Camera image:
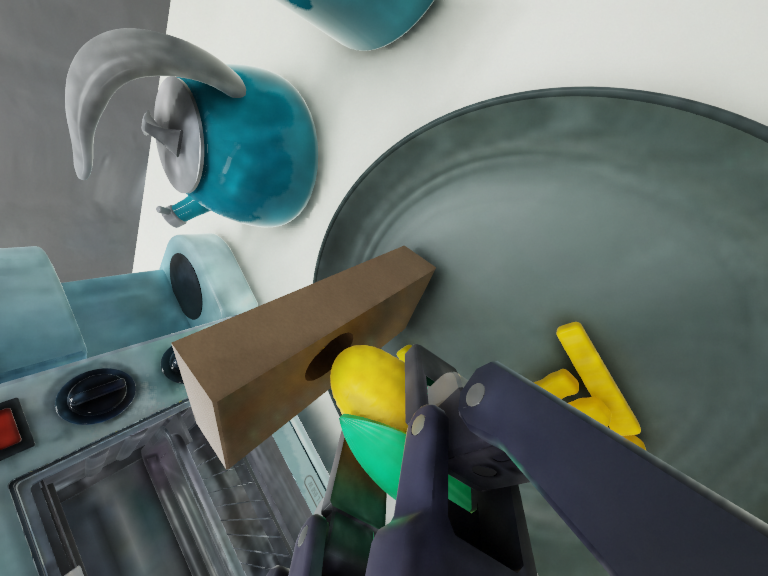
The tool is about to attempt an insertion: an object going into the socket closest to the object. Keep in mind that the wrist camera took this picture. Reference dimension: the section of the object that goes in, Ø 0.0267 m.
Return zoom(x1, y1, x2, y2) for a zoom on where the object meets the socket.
zoom(250, 290, 420, 460)
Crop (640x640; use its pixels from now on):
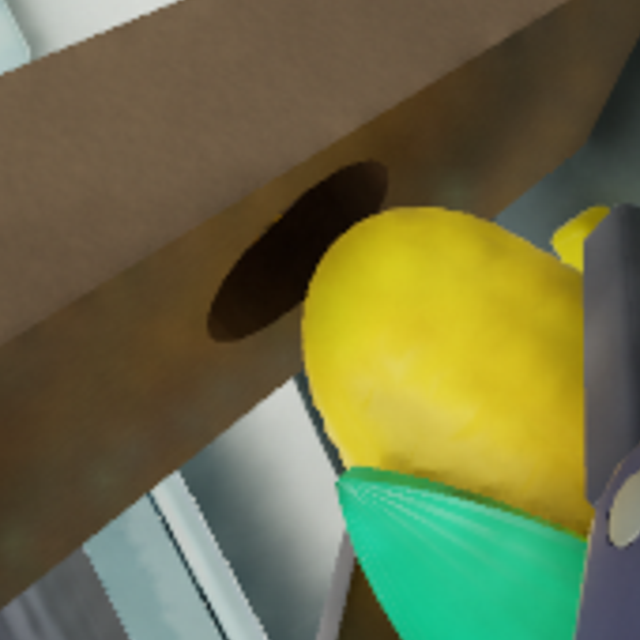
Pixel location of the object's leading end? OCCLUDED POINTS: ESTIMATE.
(338, 243)
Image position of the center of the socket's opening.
(303, 251)
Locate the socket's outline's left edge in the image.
(214, 342)
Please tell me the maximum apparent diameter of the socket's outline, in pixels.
244
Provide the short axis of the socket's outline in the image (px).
79
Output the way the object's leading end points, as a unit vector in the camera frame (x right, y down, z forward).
[-0.73, -0.61, 0.31]
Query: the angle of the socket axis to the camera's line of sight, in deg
70.2
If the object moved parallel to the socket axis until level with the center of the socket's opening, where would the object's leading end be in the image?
(321, 225)
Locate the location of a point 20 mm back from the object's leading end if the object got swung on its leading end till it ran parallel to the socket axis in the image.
(461, 365)
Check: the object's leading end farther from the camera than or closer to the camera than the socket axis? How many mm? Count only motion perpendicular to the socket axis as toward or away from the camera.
1.8 mm closer
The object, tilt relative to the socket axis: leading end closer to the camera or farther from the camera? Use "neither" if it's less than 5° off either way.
neither
